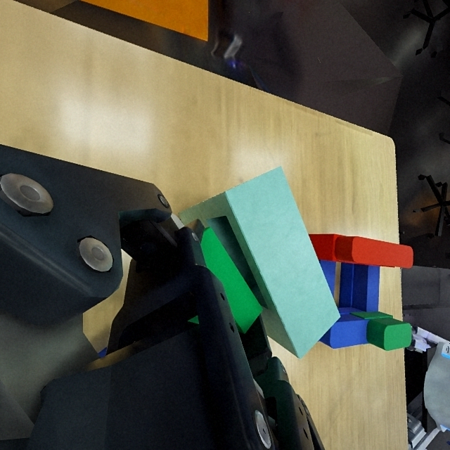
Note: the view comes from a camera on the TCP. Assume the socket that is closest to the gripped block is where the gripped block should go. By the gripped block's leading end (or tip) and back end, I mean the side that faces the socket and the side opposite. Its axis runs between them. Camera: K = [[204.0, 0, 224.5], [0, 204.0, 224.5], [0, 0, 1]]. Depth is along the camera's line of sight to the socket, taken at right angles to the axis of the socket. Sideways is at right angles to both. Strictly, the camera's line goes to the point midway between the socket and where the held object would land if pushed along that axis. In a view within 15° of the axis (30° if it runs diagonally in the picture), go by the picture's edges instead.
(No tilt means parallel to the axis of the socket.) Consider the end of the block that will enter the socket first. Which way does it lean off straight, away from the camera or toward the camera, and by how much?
Away from the camera, 6.8°
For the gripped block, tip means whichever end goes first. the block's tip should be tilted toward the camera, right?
yes
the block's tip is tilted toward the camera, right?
no
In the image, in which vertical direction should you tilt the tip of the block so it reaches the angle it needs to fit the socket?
Down
